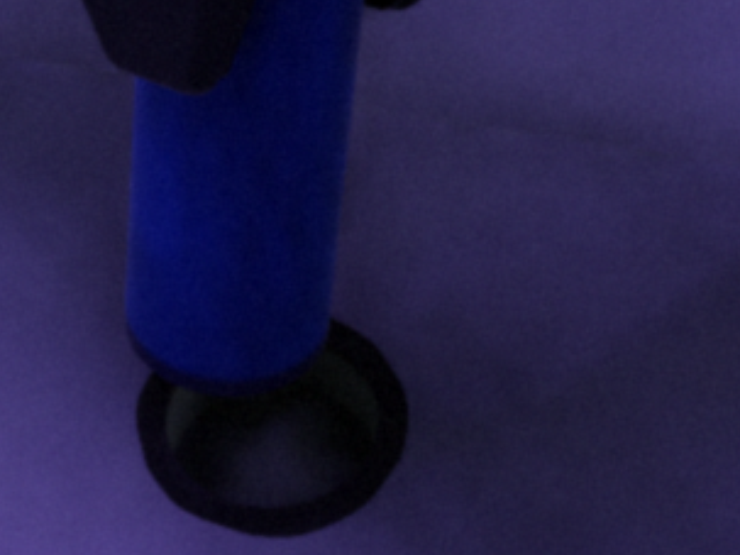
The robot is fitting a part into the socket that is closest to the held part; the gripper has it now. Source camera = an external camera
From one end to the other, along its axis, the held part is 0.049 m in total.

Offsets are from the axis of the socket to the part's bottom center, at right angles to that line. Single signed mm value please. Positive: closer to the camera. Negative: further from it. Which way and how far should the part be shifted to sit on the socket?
3.8

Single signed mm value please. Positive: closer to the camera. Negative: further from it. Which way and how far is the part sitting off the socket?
-3.8

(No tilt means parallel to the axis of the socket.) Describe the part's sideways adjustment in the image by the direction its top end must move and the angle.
Left, 6°

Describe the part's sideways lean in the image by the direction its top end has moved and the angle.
Right, 6°

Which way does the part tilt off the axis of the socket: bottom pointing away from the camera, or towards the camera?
towards

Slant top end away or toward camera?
toward
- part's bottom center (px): (226, 326)
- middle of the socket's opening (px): (271, 417)
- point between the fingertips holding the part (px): (279, 32)
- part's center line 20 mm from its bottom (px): (240, 141)
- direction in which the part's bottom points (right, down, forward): [-0.12, 0.66, 0.74]
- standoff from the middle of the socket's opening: 0.79 cm
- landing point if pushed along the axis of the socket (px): (230, 381)
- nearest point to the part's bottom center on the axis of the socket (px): (268, 362)
